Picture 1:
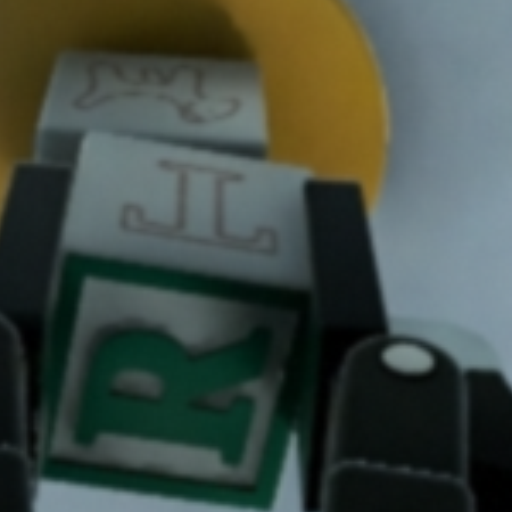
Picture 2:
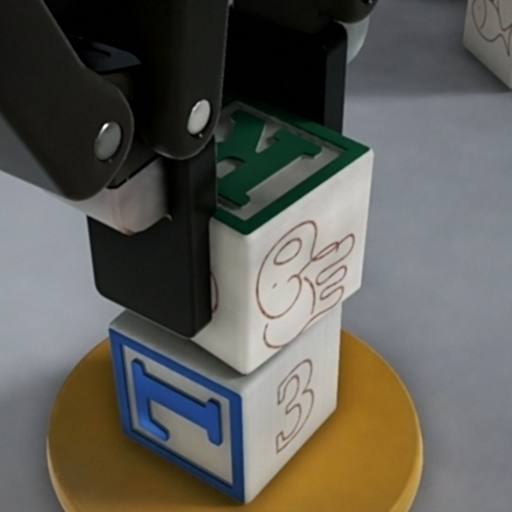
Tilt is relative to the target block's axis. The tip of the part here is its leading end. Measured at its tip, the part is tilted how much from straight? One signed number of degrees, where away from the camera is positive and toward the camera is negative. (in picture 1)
-2°

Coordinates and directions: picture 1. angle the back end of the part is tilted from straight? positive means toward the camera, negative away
-2°

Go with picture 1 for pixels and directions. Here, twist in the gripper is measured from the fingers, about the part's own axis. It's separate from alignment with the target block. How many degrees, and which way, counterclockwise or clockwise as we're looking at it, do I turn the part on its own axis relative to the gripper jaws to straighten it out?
7 degrees counterclockwise

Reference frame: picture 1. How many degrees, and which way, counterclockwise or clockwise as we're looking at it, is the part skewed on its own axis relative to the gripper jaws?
7 degrees clockwise

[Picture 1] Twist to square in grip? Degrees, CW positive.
-7°

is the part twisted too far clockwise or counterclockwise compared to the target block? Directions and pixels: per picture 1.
clockwise

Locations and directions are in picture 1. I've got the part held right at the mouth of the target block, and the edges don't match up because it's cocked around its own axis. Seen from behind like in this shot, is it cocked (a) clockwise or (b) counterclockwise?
a

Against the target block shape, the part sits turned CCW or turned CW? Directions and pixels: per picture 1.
CW

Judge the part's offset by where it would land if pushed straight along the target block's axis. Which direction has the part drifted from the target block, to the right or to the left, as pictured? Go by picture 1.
It has drifted to the right.
